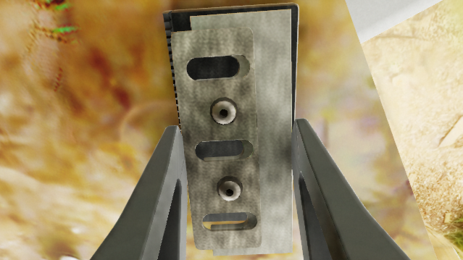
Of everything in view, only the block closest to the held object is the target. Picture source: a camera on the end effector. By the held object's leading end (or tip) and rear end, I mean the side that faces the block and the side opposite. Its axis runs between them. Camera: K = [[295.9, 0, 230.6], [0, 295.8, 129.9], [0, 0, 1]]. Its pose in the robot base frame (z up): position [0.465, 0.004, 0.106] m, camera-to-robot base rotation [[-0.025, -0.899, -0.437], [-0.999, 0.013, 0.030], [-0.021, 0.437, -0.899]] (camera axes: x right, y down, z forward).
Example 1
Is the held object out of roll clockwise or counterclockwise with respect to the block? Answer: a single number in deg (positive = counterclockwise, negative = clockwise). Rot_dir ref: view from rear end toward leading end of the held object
-1
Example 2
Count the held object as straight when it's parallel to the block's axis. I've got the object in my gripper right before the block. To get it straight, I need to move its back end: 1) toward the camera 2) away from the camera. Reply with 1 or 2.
2
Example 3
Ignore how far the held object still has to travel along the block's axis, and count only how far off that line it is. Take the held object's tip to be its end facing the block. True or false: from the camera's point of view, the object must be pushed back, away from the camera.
True
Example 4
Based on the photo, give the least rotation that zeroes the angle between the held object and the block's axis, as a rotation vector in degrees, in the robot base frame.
[0, -10, 0]
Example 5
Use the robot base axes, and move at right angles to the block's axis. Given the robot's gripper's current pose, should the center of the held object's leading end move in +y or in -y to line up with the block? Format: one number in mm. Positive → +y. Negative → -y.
0.0
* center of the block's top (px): (238, 132)
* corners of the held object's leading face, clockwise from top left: (170, 18), (289, 9), (291, 247), (197, 251)
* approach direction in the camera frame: [0.02, -0.44, 0.90]
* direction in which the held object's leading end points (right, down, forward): [0.02, -0.28, 0.96]
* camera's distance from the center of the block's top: 11.2 cm
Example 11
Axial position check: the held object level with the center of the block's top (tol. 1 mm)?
no
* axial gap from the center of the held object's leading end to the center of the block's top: 13.8 mm
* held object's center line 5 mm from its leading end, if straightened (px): (237, 153)
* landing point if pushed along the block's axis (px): (237, 127)
